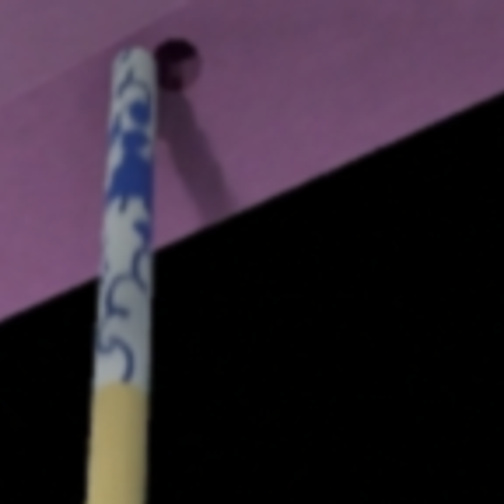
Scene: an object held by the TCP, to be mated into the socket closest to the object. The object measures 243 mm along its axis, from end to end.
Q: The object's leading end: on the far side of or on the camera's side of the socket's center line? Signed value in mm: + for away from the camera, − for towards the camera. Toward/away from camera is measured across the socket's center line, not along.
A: -3.5
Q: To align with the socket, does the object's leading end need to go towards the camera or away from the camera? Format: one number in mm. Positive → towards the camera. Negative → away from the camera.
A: -3.5
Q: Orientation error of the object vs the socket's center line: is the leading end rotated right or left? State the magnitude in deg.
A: Right, 1 degree
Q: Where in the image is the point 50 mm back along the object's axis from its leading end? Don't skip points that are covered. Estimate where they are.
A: (126, 272)
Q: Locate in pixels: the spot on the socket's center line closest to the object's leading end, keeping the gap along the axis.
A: (176, 88)
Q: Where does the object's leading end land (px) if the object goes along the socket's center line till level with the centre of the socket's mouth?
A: (135, 44)
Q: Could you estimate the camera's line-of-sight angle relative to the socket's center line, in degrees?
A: 29 degrees
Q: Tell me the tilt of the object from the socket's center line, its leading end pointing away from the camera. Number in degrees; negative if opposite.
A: -1
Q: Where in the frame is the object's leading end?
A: (135, 67)
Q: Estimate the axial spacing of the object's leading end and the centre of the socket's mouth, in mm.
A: 6.8 mm
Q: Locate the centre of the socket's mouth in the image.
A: (175, 65)
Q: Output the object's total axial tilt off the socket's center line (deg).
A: 1 degree
